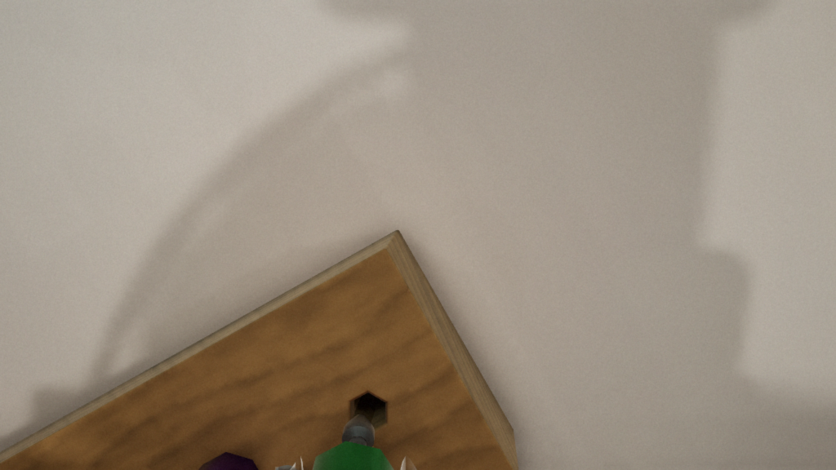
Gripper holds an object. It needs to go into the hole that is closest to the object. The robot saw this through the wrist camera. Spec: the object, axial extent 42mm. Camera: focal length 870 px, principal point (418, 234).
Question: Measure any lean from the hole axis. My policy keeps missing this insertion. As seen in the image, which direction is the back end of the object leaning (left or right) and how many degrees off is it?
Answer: Right, 6.7 degrees

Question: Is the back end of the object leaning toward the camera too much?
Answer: No

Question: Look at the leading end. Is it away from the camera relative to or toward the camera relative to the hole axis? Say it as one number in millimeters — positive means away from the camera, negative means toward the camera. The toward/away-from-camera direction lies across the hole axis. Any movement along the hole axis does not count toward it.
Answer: -2.8

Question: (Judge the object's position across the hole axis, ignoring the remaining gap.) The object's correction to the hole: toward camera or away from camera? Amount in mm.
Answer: Away from camera, 2.8 mm.

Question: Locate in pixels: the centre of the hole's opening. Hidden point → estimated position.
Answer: (367, 412)

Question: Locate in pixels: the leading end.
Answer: (360, 418)

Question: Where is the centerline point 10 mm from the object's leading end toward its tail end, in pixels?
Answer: (356, 454)

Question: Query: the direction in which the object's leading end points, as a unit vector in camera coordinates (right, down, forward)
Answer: [0.00, -0.30, 0.95]

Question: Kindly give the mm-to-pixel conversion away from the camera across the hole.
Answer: 5.9

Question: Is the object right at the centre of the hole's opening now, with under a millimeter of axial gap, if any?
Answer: No

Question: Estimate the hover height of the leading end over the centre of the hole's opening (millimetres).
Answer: 11.0 mm

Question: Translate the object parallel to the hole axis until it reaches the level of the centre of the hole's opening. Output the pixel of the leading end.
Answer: (369, 395)
